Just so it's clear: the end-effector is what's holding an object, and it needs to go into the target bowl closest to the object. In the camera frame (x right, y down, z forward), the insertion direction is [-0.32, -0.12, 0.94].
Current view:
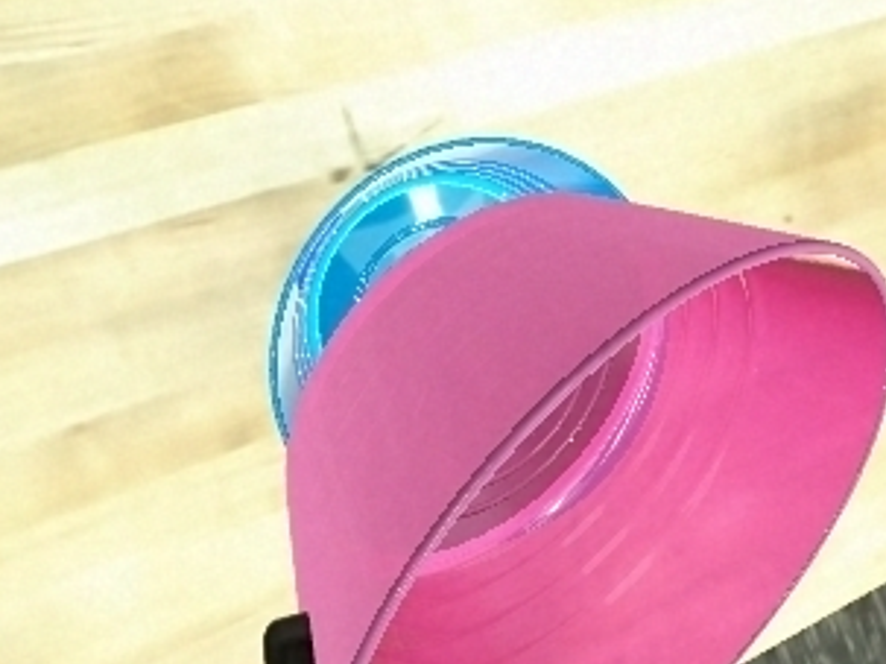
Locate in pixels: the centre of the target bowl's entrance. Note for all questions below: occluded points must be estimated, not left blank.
[486, 350]

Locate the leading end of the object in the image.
[496, 391]

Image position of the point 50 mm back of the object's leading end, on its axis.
[673, 577]

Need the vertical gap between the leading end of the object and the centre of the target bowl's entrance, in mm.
43.9 mm

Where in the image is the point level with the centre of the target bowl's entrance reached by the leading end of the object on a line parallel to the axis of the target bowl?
[437, 328]

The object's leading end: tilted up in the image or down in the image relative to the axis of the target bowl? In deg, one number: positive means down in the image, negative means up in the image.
-16.2

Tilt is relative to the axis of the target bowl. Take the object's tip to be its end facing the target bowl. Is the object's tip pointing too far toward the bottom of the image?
No

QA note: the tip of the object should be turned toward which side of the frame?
Right

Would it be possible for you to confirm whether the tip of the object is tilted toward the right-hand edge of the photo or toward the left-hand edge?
It is tilted toward the left-hand edge.

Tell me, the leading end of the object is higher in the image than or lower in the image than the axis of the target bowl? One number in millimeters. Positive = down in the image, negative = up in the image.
-8.0

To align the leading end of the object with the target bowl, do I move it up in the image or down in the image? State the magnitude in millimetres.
Down, 8.0 mm
